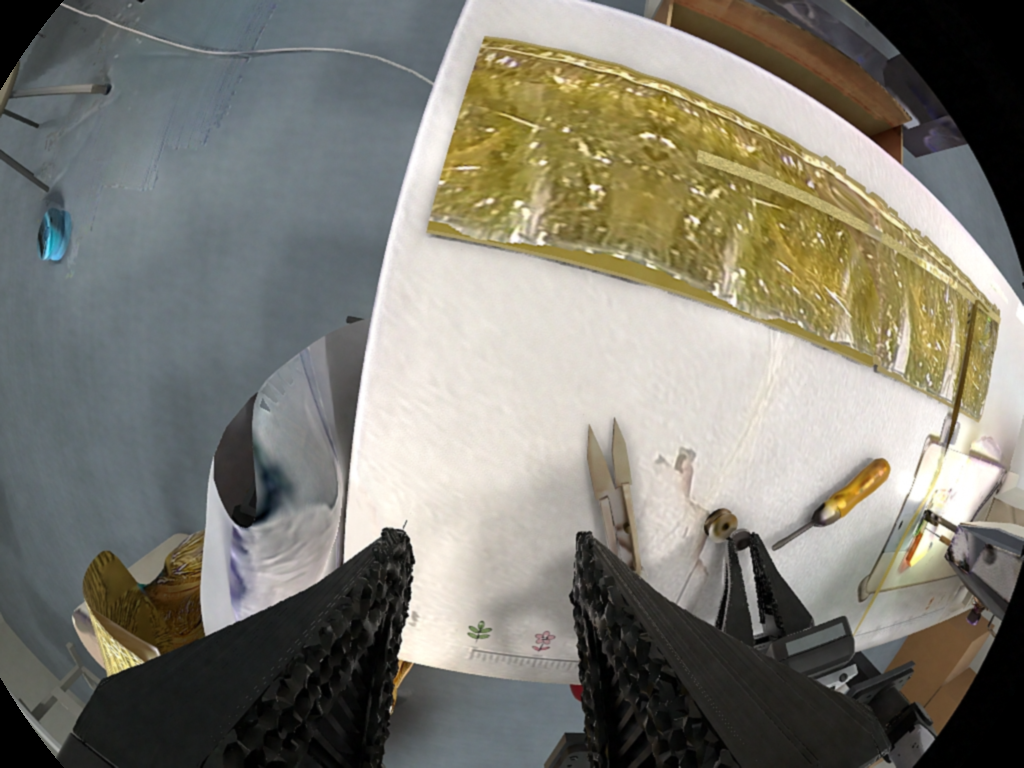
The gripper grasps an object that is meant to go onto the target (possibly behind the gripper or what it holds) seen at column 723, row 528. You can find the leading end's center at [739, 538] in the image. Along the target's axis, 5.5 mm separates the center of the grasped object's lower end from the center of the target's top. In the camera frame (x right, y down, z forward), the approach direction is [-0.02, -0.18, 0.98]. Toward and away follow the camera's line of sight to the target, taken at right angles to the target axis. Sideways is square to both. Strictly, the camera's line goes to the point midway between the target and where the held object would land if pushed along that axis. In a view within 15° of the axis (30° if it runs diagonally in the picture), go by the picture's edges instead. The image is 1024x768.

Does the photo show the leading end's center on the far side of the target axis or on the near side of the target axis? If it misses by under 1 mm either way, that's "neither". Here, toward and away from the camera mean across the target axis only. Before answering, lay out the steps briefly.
Leading end at [739, 538], target at [723, 528]
Gap along the axis ≈ 5.5 mm
Pushed straight on, it lands at [735, 534]
Its miss has a component of 12.7 px to the far side
Scale that way ≈ 0.96 px/mm
Offset = 12.7 / 0.96 = 13.2 mm
Final answer: Far side

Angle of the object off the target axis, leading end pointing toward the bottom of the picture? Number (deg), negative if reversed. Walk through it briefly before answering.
Leading end at [739, 538]
10 mm back along its center line: [743, 546]
If it were straight, that would be at [746, 545]
The difference has a component of 2.9 px toward the bottom of the picture
At about 1.48 px/mm, that's 2.9 / 1.48 = 2.0 mm
Its rear end leans asin(2.0 / 10) = 12° that way, so its leading end points toward the top of the picture
Final answer: -12

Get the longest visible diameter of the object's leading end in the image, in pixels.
24

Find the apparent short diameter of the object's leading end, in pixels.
18

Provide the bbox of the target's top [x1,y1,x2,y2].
[708, 513, 737, 543]

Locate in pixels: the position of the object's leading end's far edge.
[745, 544]

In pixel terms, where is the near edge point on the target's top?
[715, 519]

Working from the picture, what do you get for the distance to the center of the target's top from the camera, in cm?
30.0 cm

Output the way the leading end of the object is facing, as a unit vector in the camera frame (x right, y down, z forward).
[0.21, -0.23, 0.95]
